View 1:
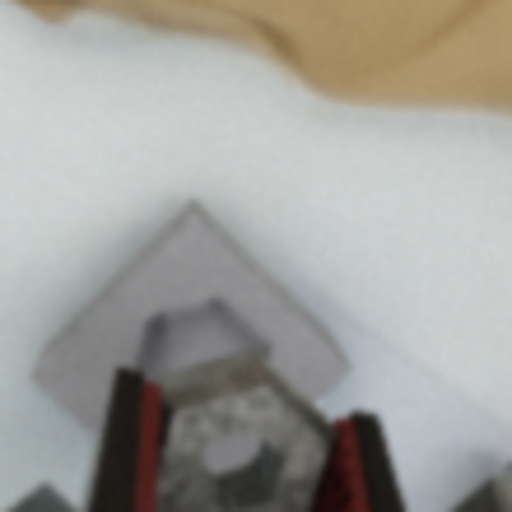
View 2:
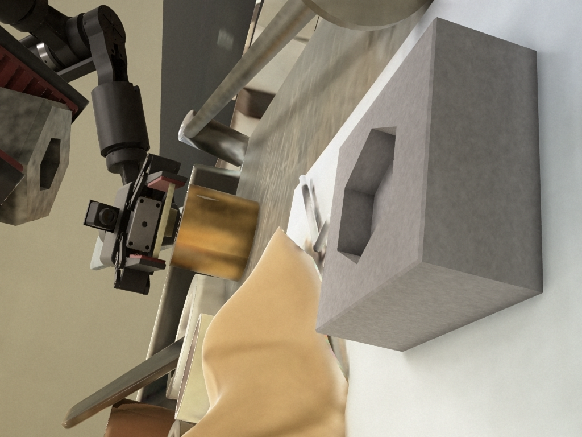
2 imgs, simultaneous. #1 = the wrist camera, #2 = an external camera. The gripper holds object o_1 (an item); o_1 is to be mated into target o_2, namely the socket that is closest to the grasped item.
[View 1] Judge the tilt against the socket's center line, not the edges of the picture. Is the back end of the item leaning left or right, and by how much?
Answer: Right, 6°
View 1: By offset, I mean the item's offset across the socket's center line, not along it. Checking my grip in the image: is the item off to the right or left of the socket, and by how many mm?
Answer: Right, 4 mm
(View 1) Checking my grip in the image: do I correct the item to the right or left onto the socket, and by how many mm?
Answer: Left, 4 mm
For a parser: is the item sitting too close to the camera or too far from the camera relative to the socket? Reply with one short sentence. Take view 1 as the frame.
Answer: It is too close to the camera.
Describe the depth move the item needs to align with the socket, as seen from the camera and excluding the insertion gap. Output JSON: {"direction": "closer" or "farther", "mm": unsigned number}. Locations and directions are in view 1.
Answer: {"direction": "farther", "mm": 14}
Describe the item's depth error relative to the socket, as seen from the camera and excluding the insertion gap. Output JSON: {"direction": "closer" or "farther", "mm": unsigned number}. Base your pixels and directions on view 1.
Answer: {"direction": "closer", "mm": 14}
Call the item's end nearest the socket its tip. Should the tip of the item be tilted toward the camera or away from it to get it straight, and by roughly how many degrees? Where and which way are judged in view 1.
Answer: Toward the camera, 2°
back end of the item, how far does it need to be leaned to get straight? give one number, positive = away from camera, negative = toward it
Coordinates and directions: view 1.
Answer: +2°
